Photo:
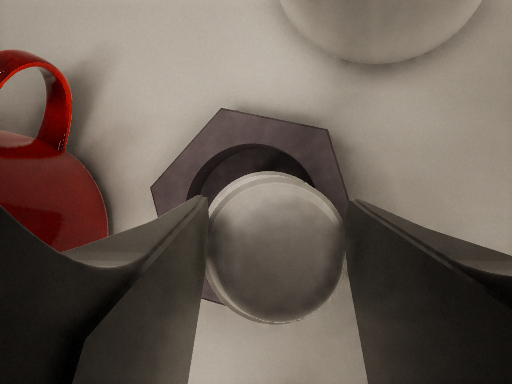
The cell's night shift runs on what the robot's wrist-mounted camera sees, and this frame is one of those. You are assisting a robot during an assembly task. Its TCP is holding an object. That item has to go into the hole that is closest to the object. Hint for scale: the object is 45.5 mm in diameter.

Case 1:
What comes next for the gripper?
Swing the object's back end 14 degrees left and 3 degrees toward the top of the picture, pivoting on its leading end. Move the object 8.7 mm left and 9.0 mm toward the top of the picture. Then guide it straight in.
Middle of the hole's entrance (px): (250, 212)
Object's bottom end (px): (268, 237)
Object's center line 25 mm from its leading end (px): (271, 243)
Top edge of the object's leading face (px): (268, 171)
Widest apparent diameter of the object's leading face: 133 px
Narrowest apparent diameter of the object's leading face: 131 px
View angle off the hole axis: 14 degrees
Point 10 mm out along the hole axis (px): (243, 211)
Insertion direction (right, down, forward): [0.23, 0.06, 0.97]
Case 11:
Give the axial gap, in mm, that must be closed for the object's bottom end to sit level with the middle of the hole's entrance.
Can't tell exactly when looking along the axis: probably 0 to 18 mm. A side view would help.
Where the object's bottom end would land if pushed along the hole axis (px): (273, 237)
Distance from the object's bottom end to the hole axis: 12.5 mm
